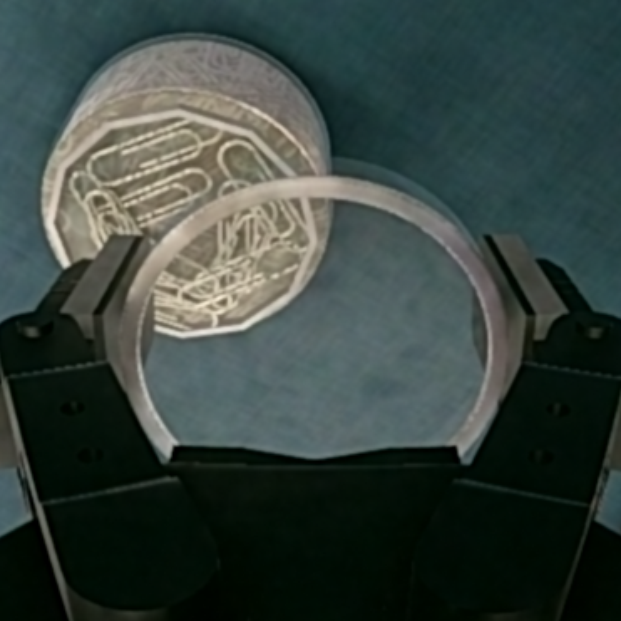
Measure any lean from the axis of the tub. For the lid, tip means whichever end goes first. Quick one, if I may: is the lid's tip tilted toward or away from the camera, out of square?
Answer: Away
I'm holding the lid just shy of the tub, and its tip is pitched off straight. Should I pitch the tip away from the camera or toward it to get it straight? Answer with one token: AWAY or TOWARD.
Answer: TOWARD
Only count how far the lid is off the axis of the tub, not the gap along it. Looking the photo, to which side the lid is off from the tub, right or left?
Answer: Right
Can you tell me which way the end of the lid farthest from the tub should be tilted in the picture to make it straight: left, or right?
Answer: Right
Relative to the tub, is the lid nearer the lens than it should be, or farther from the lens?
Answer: Nearer
